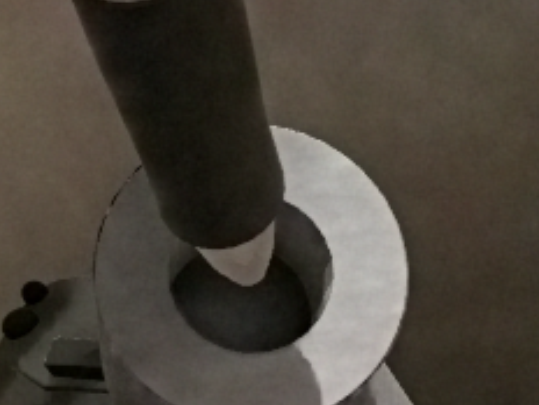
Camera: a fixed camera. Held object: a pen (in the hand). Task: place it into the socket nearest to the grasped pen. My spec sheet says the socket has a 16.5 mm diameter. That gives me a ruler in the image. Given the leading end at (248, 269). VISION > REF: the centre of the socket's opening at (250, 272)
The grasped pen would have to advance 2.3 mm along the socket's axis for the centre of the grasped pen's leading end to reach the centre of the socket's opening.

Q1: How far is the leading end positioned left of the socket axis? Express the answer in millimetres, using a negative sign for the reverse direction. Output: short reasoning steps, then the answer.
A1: Leading end at (248, 269), socket at (250, 272)
Gap along the axis ≈ 2.3 mm
Pushed straight in, it lands at (246, 274)
Its miss has a component of 3.3 px left
Scale that way ≈ 10.0 px/mm
Offset = 3.3 / 10.0 = 0.3 mm
=> 0.3

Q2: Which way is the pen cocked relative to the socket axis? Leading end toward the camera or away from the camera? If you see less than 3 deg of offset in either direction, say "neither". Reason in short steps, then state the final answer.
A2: Leading end at (248, 269)
30 mm back along its center line: (195, 125)
If it were straight, that would be at (276, 171)
The difference has a component of 26.5 px away from the camera
At about 11.98 px/mm, that's 26.5 / 11.98 = 2.2 mm
Its tail end leans asin(2.2 / 30) = 4° that way, so its leading end points toward the camera
=> toward

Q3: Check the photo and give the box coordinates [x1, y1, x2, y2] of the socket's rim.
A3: [167, 192, 333, 353]

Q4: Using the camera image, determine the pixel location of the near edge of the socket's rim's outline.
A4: (227, 350)

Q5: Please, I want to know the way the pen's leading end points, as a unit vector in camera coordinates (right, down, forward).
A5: [0.23, 0.35, 0.91]

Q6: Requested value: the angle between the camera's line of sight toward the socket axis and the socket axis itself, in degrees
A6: 15 deg

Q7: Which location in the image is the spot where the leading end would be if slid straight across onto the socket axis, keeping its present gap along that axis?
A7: (252, 266)
